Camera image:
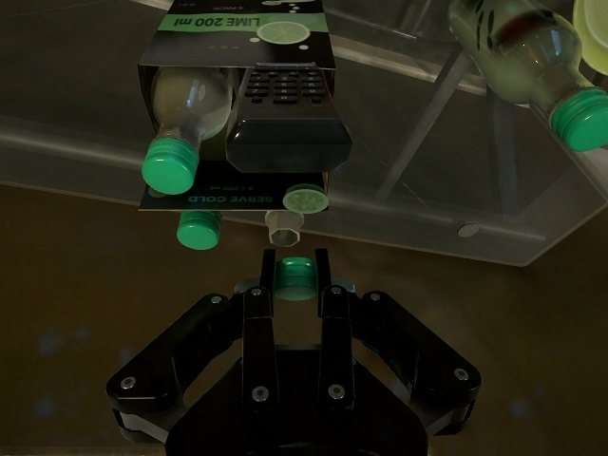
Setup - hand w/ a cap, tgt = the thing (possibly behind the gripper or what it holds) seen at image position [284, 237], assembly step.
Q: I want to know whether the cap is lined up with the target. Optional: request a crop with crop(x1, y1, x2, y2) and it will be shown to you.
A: crop(210, 170, 330, 290)
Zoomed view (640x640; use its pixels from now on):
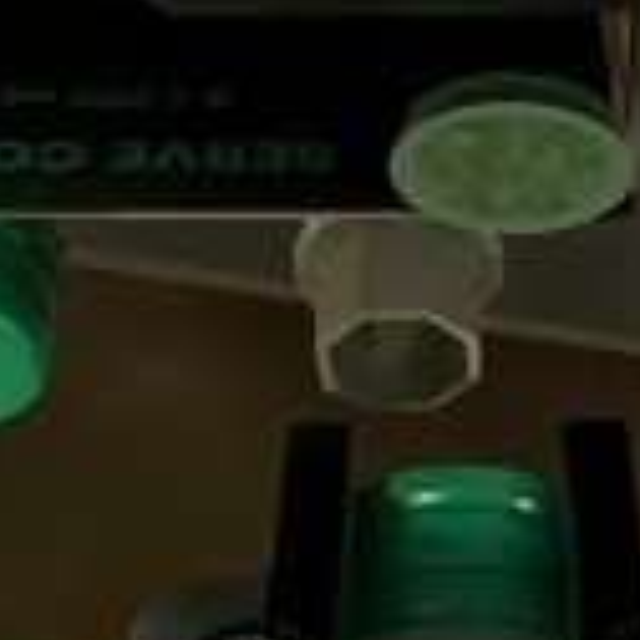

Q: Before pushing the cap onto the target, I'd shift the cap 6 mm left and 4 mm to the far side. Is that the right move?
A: Not yet. Swing the cap's back end 8 degrees to the near side, pivoting on its leading end. Then make that move, and slide it straight on.
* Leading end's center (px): (456, 516)
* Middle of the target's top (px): (398, 362)
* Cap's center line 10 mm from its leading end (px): (457, 601)
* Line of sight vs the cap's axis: 65 degrees
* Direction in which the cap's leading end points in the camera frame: [-0.02, -0.85, 0.52]
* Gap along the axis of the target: 24 mm
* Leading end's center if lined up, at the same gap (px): (398, 536)
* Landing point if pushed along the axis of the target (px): (453, 341)
